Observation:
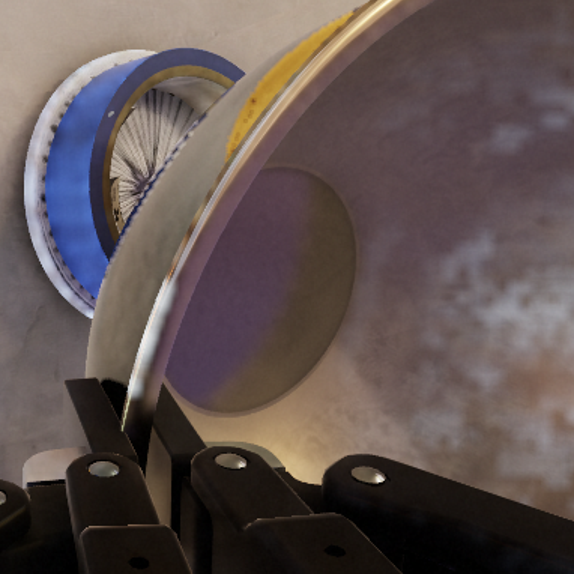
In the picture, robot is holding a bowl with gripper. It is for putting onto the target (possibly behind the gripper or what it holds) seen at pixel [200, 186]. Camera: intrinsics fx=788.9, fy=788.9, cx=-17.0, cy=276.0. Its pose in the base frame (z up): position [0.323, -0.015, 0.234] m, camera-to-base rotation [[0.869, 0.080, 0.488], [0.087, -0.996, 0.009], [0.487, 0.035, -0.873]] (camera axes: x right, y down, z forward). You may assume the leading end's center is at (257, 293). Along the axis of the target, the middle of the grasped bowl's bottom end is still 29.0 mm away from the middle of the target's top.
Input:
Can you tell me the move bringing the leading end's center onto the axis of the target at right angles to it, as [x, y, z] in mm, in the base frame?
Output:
[0.5, 35.4, 0.0]
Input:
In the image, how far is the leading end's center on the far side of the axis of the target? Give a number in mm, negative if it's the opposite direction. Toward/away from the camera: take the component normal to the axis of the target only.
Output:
-4.5
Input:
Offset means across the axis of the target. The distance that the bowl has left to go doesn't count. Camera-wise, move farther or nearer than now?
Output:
Farther
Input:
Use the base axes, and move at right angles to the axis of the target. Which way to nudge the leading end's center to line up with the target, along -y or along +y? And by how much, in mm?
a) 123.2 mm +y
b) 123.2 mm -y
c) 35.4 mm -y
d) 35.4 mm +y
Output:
d
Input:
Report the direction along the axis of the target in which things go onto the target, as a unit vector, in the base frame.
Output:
[0.00, 0.00, -1.00]
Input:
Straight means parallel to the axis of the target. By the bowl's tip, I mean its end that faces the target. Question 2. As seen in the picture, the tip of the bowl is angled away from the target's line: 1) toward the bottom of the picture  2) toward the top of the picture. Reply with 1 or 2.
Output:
2
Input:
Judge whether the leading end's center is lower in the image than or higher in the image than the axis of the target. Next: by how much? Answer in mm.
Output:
35.1 mm lower
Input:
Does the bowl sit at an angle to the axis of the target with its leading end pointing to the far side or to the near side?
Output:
far side
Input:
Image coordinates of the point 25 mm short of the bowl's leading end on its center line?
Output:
(319, 319)
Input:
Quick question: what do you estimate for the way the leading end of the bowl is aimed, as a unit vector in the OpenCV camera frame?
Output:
[-0.40, -0.28, 0.87]
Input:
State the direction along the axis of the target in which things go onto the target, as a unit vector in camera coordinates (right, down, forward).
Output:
[-0.49, -0.03, 0.87]
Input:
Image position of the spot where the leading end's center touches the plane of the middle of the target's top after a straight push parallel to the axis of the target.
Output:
(191, 289)
